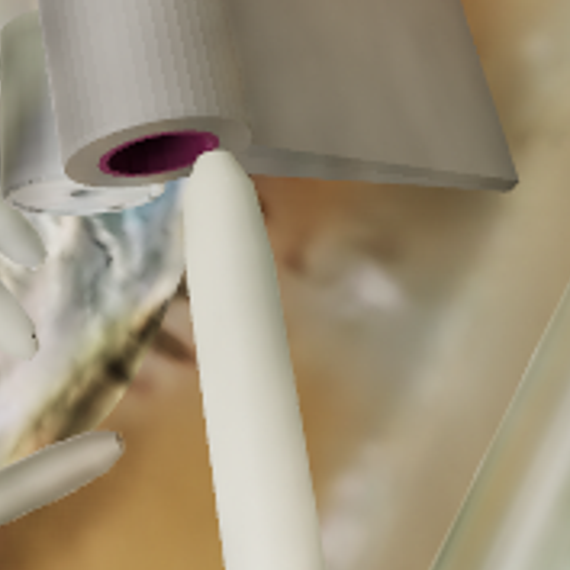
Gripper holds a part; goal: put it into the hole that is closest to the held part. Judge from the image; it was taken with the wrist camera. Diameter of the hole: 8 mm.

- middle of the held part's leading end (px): (213, 151)
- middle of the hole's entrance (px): (159, 154)
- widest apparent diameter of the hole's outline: 106 px
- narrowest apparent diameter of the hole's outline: 35 px
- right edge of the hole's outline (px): (211, 143)
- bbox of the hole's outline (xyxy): [107, 133, 211, 173]
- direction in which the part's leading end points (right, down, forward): [-0.18, -0.86, 0.47]
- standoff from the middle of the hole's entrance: 2.7 mm
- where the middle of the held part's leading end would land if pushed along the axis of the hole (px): (206, 116)
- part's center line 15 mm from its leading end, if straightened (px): (258, 367)
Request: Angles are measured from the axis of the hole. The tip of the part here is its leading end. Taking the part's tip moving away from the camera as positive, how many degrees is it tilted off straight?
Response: 3°
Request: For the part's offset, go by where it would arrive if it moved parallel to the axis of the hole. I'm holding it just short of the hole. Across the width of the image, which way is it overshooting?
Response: To the right.
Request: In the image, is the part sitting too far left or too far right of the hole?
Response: Right
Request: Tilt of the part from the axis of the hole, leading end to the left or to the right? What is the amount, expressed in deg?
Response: right, 3°
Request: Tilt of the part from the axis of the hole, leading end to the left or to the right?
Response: right
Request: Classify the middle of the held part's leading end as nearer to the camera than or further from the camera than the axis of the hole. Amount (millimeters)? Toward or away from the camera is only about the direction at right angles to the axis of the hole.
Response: nearer, 5.9 mm
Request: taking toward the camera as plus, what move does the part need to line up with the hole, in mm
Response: -5.9 mm
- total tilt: 5°
